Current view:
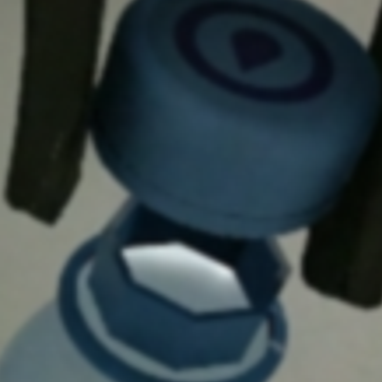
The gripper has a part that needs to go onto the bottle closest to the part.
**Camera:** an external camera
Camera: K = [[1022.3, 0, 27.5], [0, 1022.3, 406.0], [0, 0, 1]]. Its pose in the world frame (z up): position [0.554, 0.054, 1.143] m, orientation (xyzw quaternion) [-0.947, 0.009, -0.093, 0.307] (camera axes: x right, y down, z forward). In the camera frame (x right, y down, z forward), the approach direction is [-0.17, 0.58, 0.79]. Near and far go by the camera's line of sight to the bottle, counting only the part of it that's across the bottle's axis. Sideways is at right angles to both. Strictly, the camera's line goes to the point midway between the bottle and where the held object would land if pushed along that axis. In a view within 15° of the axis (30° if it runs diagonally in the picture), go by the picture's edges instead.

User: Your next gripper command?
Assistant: Move the part 3.0 mm right and 1.2 mm toward the camera. Then slide it straight on.
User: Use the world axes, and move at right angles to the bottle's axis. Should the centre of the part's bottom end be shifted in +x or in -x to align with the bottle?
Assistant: +x
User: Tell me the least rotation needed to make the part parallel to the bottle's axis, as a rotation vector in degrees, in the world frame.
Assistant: [0, 0, 0]
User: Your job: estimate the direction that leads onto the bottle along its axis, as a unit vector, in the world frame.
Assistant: [0.00, 0.00, -1.00]
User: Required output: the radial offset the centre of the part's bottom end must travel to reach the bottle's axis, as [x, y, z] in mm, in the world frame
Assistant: [2.2, -2.3, 0.0]
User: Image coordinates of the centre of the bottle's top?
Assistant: (198, 249)
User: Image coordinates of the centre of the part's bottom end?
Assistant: (215, 145)
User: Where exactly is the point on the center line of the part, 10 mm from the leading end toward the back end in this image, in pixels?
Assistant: (243, 75)
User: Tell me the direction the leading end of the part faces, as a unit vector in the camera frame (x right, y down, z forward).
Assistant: [-0.17, 0.58, 0.79]
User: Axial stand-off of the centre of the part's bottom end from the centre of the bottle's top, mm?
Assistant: 15.0 mm
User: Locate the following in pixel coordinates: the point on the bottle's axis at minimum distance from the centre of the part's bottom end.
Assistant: (236, 160)
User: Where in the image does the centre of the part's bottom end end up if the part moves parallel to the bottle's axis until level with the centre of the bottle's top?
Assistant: (179, 235)
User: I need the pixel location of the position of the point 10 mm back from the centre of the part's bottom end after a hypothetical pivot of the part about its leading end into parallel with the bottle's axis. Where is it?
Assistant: (243, 75)
